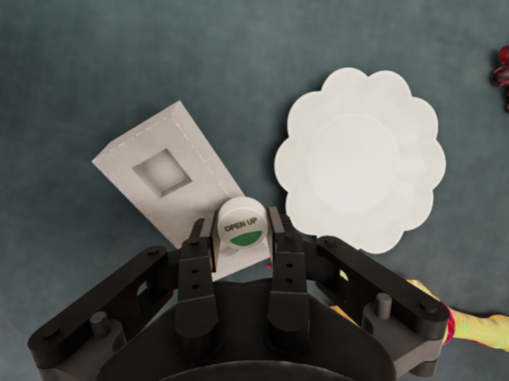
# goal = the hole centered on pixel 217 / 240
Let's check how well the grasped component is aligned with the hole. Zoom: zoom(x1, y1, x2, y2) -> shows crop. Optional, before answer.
zoom(140, 90, 340, 290)
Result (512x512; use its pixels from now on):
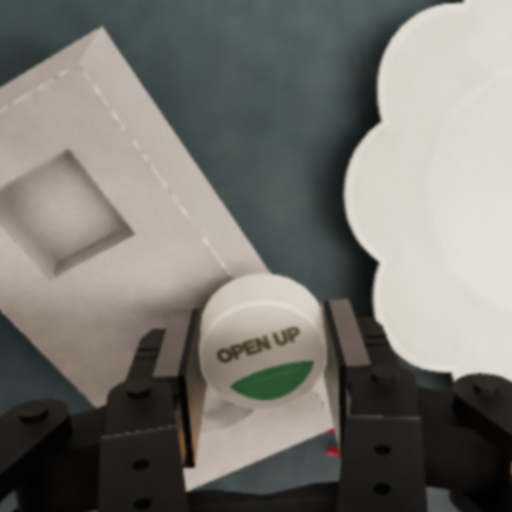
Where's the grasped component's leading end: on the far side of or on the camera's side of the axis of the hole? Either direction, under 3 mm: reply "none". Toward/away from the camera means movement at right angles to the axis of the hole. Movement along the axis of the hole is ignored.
Camera's side
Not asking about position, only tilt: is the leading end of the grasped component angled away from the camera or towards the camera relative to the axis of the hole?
Away
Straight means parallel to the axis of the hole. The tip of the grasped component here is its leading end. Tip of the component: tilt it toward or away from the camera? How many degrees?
Toward, 7°
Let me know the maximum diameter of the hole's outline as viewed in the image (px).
132 px
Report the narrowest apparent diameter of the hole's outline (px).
98 px
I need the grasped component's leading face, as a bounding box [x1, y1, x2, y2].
[200, 273, 324, 379]
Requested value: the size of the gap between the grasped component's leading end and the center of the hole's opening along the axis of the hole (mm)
7.8 mm
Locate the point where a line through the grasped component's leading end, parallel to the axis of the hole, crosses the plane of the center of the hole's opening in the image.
x=261, y=310
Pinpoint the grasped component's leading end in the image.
x=262, y=328
